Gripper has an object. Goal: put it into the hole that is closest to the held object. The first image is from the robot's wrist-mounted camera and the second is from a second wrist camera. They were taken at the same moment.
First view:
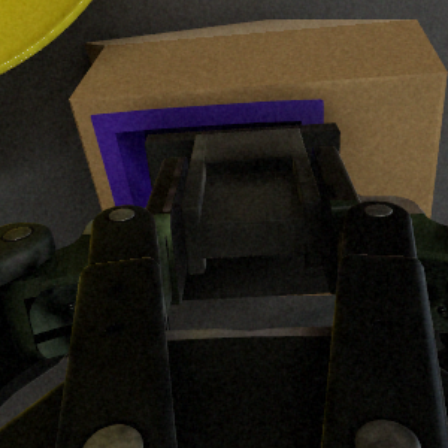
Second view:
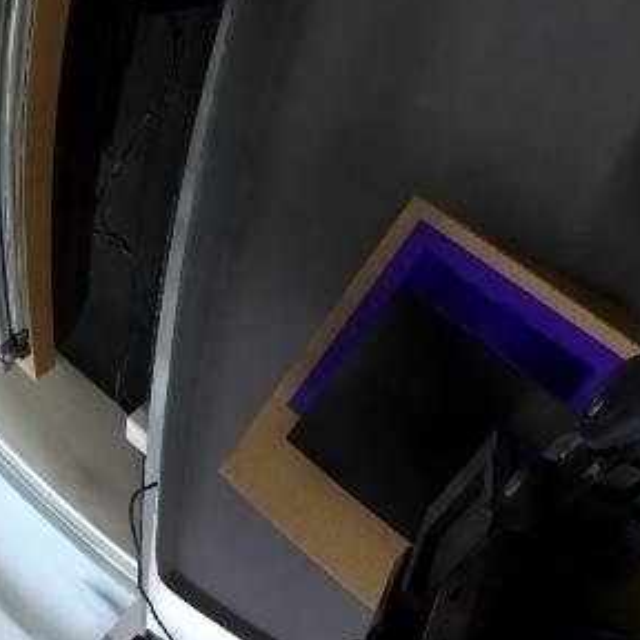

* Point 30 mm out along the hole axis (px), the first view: (209, 263)
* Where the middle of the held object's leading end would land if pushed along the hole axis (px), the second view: (436, 425)
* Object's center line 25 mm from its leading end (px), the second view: (415, 456)
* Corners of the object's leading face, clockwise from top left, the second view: (403, 280), (579, 412), (451, 559), (287, 436)
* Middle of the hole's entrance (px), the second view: (450, 390)
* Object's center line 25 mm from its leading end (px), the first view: (248, 255)
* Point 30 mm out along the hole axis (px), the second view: (427, 394)

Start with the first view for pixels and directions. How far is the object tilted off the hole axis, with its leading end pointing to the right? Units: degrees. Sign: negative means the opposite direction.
-2

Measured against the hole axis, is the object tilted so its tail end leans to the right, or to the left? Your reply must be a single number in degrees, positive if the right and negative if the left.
+2

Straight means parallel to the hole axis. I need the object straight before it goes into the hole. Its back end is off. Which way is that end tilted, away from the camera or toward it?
Toward the camera.

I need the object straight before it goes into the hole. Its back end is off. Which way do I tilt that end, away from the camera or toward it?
Away from the camera.
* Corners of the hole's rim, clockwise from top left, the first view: (114, 131), (301, 119), (308, 270), (151, 274)
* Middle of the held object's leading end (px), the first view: (247, 216)

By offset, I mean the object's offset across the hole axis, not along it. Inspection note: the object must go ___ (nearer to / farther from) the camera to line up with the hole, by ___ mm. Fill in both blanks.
Farther from, 5.2 mm

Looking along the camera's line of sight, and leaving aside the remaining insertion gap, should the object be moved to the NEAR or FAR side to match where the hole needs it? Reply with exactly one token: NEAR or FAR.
FAR
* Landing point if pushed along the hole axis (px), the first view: (248, 197)
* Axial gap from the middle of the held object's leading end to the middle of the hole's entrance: 10.8 mm
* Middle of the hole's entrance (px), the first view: (218, 205)
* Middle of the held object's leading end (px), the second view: (428, 428)
